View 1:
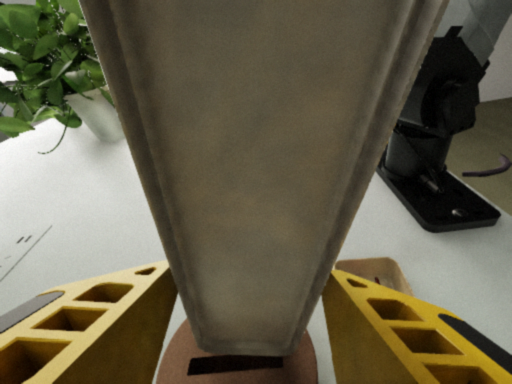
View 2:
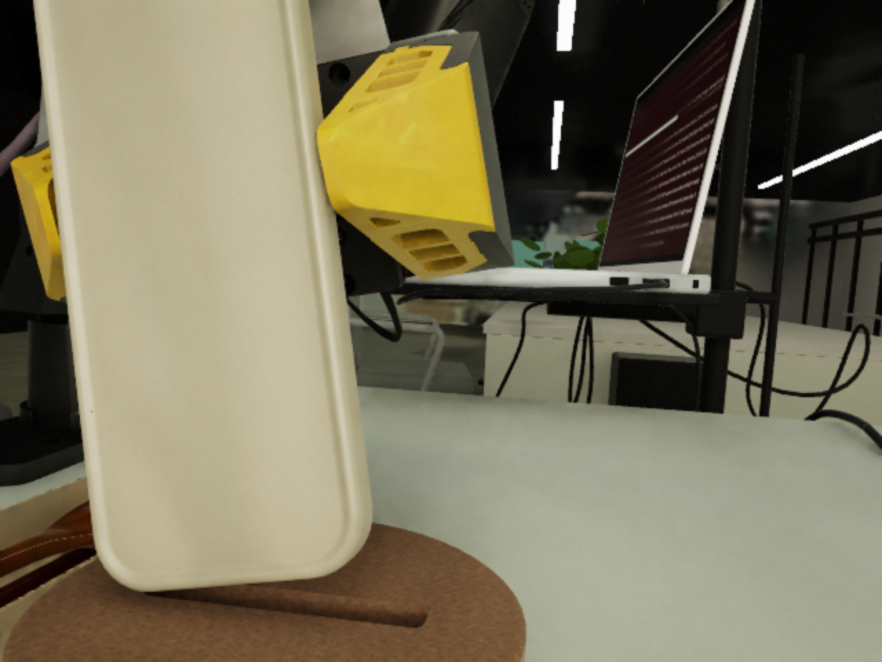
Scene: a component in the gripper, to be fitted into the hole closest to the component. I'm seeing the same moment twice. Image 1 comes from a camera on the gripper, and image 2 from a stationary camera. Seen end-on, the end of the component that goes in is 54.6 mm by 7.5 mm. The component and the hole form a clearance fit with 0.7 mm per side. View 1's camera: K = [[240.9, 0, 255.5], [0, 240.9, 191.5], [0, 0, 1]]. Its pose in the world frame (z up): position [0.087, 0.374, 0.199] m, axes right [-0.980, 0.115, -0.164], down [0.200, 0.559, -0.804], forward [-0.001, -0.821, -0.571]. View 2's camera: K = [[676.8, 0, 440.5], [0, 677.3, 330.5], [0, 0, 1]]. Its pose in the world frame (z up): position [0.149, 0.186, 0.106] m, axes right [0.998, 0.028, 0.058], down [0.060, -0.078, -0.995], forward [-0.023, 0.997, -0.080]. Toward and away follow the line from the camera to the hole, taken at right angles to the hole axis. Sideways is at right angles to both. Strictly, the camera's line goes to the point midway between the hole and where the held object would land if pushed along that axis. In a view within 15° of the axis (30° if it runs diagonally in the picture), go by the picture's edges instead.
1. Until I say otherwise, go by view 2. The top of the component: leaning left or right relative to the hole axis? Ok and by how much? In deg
9° left

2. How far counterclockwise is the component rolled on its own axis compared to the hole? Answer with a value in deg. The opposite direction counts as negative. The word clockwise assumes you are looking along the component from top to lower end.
-3

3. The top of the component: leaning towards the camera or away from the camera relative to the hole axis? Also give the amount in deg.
9° away

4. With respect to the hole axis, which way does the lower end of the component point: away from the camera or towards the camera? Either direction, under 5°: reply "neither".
Towards

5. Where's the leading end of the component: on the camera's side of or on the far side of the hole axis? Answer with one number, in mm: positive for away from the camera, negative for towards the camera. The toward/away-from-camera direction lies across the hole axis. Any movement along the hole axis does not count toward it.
-1.8

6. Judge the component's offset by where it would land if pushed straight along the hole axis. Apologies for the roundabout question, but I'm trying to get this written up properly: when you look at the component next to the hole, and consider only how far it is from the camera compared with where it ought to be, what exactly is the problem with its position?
It's too close to the camera
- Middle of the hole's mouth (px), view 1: (234, 362)
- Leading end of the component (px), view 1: (247, 348)
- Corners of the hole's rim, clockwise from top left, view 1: (189, 358), (281, 349), (283, 367), (186, 375)
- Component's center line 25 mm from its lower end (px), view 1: (248, 331)
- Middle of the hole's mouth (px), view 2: (286, 600)
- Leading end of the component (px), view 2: (236, 583)
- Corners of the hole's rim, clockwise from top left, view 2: (140, 594), (164, 575), (430, 606), (423, 629)
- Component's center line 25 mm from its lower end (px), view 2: (220, 452)
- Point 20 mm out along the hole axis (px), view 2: (290, 501)
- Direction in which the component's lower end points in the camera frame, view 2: [0.13, 0.99, -0.04]
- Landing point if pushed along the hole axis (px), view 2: (235, 607)
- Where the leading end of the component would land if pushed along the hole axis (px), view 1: (248, 351)

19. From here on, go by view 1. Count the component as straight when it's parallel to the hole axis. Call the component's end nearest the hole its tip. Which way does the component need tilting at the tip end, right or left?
Right

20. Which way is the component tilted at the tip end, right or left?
Left

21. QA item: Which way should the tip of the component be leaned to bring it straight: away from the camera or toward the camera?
The tip should be leaned 10° toward the camera.
